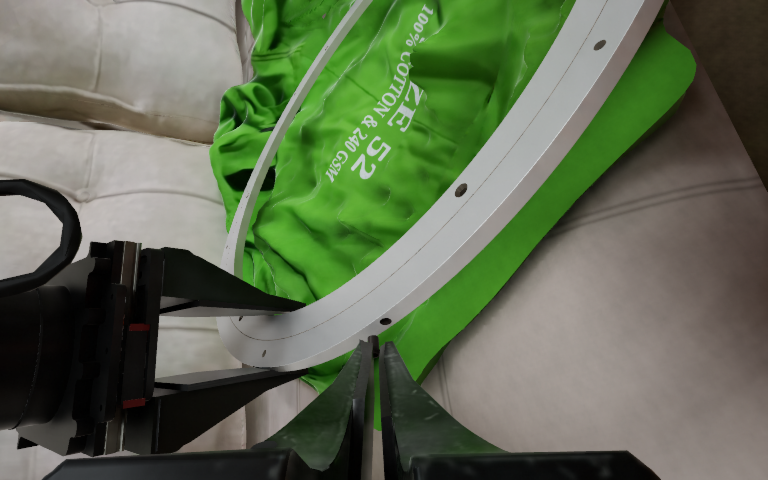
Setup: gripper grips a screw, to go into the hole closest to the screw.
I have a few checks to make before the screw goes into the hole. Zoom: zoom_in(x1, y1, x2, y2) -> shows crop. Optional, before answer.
zoom_in(330, 290, 430, 390)
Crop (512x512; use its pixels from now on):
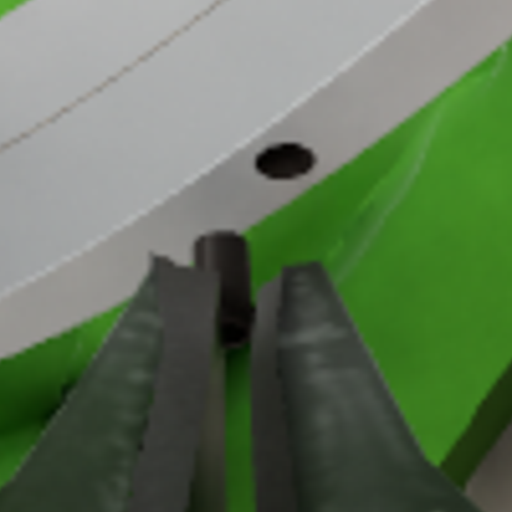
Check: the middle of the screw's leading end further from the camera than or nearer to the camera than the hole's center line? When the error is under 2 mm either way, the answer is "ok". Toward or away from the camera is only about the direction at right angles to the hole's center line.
further
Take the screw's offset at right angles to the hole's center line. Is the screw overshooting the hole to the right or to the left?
left
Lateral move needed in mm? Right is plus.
5.2 mm
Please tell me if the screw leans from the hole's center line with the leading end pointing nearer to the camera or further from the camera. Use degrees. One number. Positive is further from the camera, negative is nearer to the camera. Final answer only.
0
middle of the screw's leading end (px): (220, 247)
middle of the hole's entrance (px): (285, 161)
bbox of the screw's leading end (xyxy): [191, 231, 248, 262]
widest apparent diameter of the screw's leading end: 57 px
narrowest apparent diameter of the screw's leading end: 31 px
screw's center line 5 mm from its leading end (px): (224, 308)
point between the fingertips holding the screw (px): (227, 253)
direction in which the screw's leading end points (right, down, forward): [-0.07, -0.70, 0.71]
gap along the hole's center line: 2.9 mm
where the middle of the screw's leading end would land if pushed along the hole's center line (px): (218, 213)
